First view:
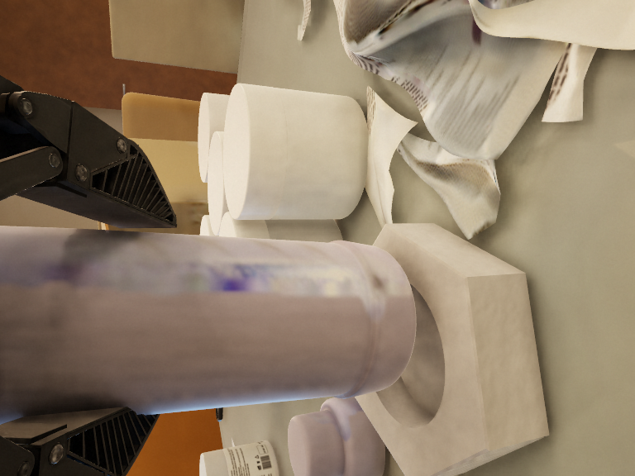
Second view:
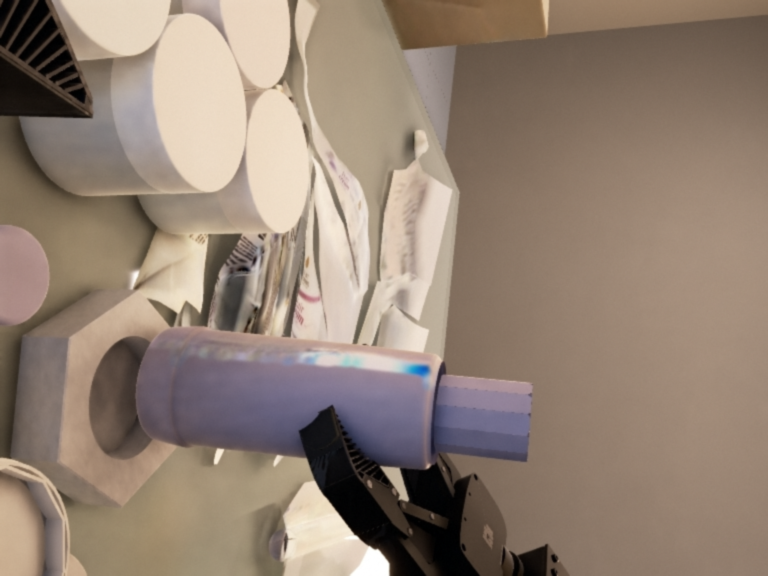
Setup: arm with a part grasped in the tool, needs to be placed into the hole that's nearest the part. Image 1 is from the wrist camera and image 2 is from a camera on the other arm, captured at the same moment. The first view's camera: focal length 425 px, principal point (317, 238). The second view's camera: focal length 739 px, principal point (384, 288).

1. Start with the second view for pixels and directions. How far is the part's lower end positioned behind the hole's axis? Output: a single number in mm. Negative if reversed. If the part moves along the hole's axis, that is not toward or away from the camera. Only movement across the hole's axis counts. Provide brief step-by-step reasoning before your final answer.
The second view: leading end at (162, 382), hole at (131, 397)
The first view: leading end at (375, 316), hole at (397, 350)
Let g be the gap along the axis, d the offset away from the second view's camera, and s the offset downward in the second view
s ≈ -10.2 mm
In the second view it looks 18.0 mm out along the axis: 0.81 g + 0.59 d + 0.01 s = 18.0
In the first view it looks 8.2 mm out along the axis: 0.86 g - 0.34 d - 0.39 s = 8.2
Solving: g = 11.0 mm, d = 15.5 mm
So: 15.5

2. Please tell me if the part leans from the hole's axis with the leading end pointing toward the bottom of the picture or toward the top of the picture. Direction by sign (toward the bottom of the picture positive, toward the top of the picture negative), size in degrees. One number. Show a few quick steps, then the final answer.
Leading end at (162, 382)
50 mm back along its center line: (235, 390)
If it were straight, that would be at (231, 386)
The difference has a component of 3.4 px toward the bottom of the picture
At about 1.63 px/mm, that's 3.4 / 1.63 = 2.1 mm
Its tail end leans asin(2.1 / 50) = 2° that way, so its leading end points toward the top of the picture
So: -2

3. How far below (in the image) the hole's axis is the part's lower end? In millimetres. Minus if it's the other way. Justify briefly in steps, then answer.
Leading end at (162, 382), hole at (131, 397)
Gap along the axis ≈ 11.1 mm
Pushed straight in, it lands at (147, 381)
Its miss has a component of 16.4 px toward the top of the picture
Scale that way ≈ 1.6 px/mm
Offset = 16.4 / 1.6 = 10.2 mm
So: -10.2

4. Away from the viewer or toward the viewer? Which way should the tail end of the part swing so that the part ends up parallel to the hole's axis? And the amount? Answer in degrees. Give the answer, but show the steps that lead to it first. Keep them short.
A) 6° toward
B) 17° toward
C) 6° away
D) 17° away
If it were straight, the part would be seen about 56° from end-on
It's seen about 62° from end-on
Its tail end leans 62 - 56 = 6° away from the viewer, so its leading end points toward the viewer
So: A
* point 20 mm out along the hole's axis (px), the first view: (363, 354)
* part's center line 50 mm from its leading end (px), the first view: (286, 317)
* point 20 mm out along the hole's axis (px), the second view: (158, 399)
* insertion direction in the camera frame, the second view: [-0.95, -0.01, 0.31]
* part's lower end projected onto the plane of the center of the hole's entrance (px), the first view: (393, 314)
